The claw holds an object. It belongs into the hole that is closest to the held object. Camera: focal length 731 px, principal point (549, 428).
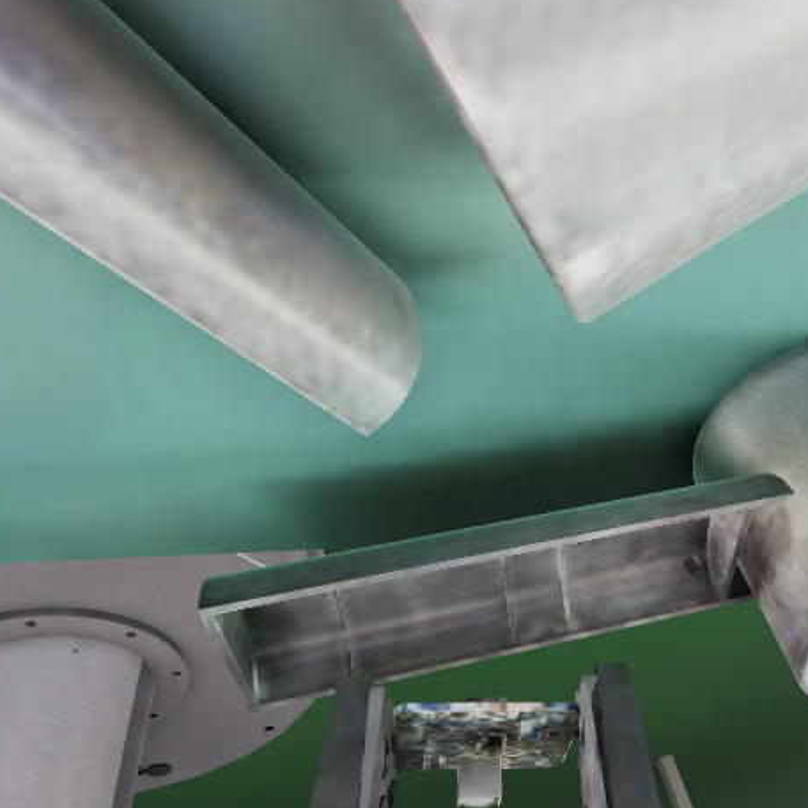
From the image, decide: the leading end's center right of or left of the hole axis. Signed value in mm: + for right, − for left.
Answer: -6.4

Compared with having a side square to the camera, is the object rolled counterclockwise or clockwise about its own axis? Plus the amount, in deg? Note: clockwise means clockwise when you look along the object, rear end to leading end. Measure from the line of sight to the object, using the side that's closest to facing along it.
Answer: clockwise, 5°

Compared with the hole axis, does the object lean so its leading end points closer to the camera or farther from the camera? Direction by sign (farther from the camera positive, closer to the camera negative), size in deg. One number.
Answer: -3

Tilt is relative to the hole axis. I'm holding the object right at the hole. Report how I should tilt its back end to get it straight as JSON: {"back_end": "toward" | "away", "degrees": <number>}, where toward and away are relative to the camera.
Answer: {"back_end": "toward", "degrees": 3}

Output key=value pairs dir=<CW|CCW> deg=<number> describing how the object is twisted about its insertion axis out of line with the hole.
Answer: dir=CW deg=7

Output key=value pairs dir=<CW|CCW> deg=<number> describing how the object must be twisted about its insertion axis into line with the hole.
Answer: dir=CCW deg=7

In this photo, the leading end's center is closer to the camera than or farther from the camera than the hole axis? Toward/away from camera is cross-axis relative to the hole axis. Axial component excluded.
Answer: closer

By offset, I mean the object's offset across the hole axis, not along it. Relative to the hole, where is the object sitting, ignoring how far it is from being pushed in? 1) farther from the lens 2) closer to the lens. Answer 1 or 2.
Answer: 2

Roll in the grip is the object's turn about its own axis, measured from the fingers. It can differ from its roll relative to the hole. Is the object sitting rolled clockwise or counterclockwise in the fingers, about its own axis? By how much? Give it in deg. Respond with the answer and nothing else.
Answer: clockwise, 7°
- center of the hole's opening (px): (503, 607)
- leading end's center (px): (485, 706)
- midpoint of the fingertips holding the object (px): (486, 701)
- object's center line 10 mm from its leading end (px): (486, 775)
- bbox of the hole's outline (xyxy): [212, 507, 749, 705]
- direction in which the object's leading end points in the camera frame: [-0.07, -0.71, 0.70]
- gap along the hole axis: 18.6 mm
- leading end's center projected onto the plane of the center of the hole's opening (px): (463, 604)
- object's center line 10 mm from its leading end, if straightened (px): (499, 771)
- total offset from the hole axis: 7.4 mm
